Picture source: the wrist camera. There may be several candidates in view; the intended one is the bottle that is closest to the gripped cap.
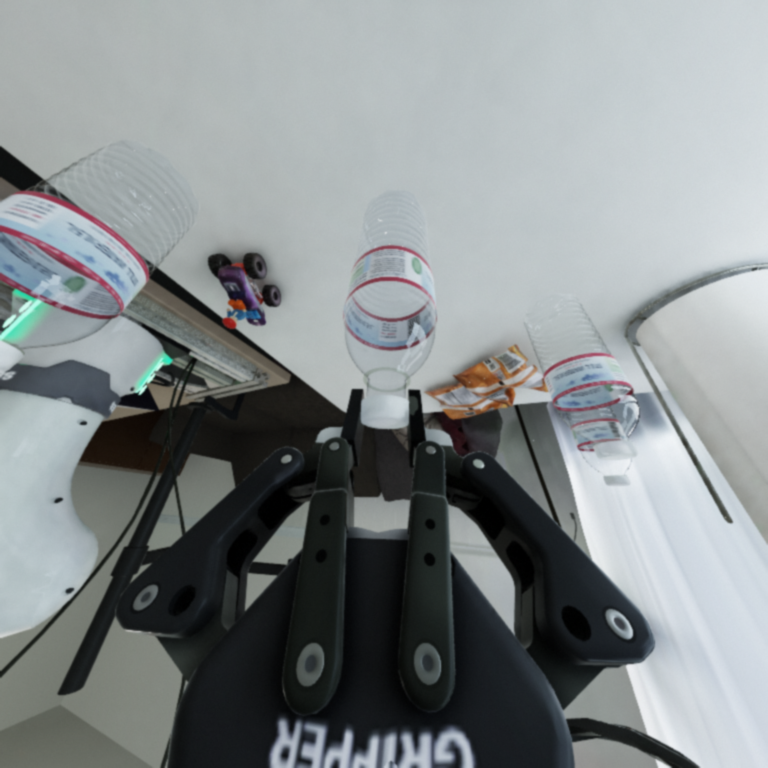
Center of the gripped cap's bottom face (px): x=385, y=403
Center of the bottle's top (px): x=385, y=396
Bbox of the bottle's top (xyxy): [366, 387, 405, 404]
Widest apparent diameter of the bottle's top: 40 px
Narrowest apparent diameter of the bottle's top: 18 px
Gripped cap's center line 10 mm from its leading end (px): x=385, y=420
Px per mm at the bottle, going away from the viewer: 0.8
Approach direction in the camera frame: [0.05, -0.87, 0.49]
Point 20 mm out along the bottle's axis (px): x=384, y=431
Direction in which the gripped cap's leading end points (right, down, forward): [0.04, -0.91, 0.41]
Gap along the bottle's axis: 3.3 mm
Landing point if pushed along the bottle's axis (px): x=386, y=398

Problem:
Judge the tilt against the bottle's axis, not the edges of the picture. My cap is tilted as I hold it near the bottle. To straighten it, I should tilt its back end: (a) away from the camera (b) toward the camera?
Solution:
b

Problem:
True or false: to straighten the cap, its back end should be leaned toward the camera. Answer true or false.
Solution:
true

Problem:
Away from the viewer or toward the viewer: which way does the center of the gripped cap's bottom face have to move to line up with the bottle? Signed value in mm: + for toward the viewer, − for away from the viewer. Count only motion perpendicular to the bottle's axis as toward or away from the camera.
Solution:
2.3

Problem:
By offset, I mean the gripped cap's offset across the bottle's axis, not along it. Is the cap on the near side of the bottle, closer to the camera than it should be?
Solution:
No
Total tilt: 5 degrees
